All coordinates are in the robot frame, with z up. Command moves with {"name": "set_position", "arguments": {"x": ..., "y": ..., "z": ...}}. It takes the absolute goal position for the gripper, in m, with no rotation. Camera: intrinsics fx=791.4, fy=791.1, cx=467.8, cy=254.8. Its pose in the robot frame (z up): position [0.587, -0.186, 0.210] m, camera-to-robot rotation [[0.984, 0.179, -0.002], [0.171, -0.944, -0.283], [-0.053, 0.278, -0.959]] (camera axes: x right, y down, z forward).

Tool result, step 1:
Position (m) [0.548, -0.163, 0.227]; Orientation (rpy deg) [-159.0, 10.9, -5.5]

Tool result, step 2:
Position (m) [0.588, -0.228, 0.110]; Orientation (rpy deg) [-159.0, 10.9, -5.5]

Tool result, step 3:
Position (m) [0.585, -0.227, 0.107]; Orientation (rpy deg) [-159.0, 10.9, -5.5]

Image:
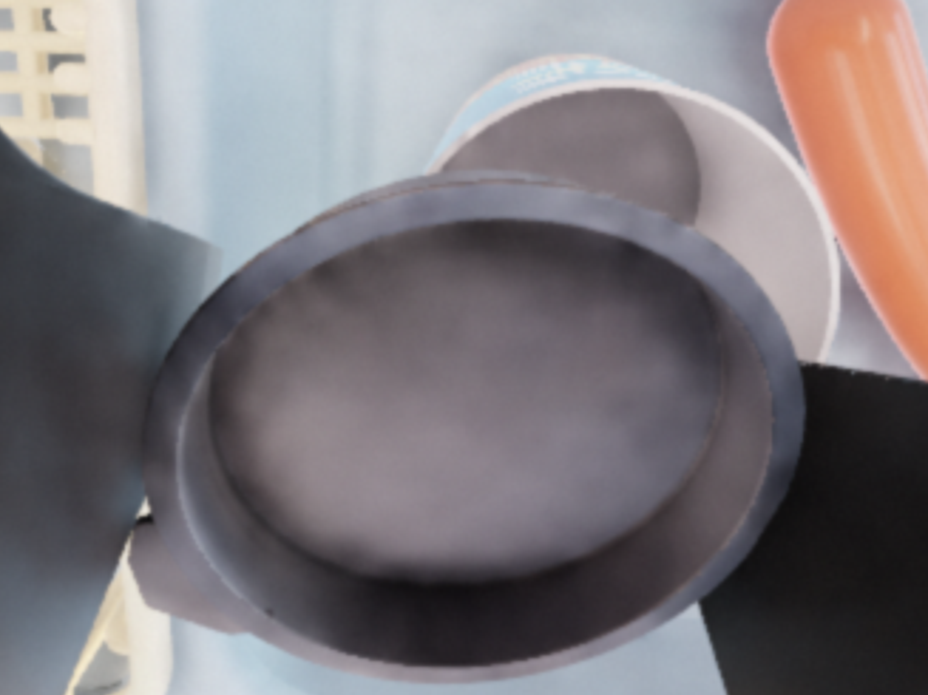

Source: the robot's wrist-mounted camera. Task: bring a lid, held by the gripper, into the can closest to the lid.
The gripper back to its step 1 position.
{"name": "set_position", "arguments": {"x": 0.548, "y": -0.163, "z": 0.227}}
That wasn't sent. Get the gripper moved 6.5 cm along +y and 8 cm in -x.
{"name": "set_position", "arguments": {"x": 0.505, "y": -0.162, "z": 0.107}}
